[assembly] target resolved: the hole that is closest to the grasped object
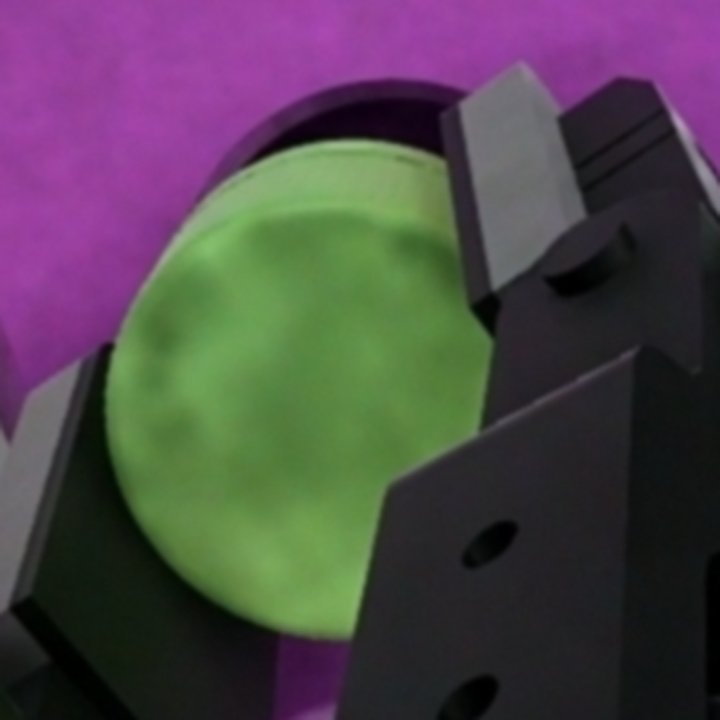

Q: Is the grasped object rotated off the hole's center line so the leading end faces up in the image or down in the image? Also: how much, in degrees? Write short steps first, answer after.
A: Leading end at (357, 349)
10 mm back along its center line: (343, 393)
If it were straight, that would be at (349, 344)
The difference has a component of 48.7 px down in the image
At about 15.19 px/mm, that's 48.7 / 15.19 = 3.2 mm
Its tail end leans asin(3.2 / 10) = 19° that way, so its leading end points up in the image
So: Up, 19°

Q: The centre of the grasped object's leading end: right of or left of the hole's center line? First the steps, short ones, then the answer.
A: Leading end at (357, 349), hole at (391, 296)
Gap along the axis ≈ 13.3 mm
Pushed straight in, it lands at (367, 355)
Its miss has a component of 23.9 px left
Scale that way ≈ 13.01 px/mm
Offset = 23.9 / 13.01 = 1.8 mm
So: Left

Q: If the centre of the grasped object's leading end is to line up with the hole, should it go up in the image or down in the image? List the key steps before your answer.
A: Leading end at (357, 349), hole at (391, 296)
Gap along the axis ≈ 13.3 mm
Pushed straight in, it lands at (367, 355)
Its miss has a component of 58.9 px down in the image
Scale that way ≈ 13.06 px/mm
Offset = 58.9 / 13.06 = 4.5 mm
So: Up

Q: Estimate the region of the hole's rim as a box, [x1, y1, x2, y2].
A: [173, 80, 612, 519]

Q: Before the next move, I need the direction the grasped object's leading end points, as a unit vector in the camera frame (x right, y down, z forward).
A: [0.11, -0.19, 0.98]

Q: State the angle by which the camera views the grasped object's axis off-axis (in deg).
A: 18°
